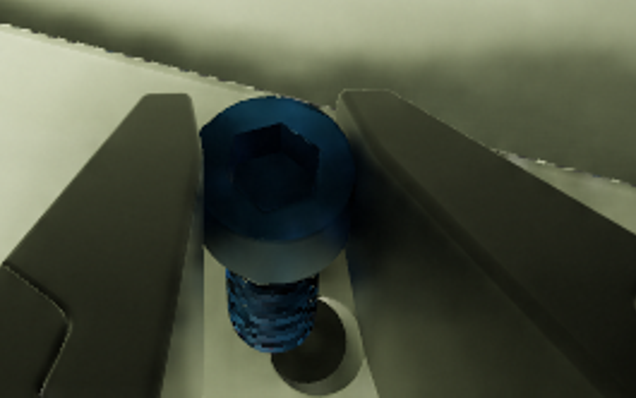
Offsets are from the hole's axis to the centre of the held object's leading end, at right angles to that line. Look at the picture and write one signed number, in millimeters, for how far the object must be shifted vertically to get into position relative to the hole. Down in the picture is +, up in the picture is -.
+3.3 mm

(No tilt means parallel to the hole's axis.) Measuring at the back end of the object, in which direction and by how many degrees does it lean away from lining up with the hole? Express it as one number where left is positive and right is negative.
+2°

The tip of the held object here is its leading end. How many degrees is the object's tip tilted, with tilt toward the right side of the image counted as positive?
2°

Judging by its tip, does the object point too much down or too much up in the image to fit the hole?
down

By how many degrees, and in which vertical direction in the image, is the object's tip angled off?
24° down

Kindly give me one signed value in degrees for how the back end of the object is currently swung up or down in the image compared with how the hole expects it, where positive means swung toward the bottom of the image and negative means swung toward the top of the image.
-24°

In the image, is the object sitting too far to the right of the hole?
No

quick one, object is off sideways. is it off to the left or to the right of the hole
to the left
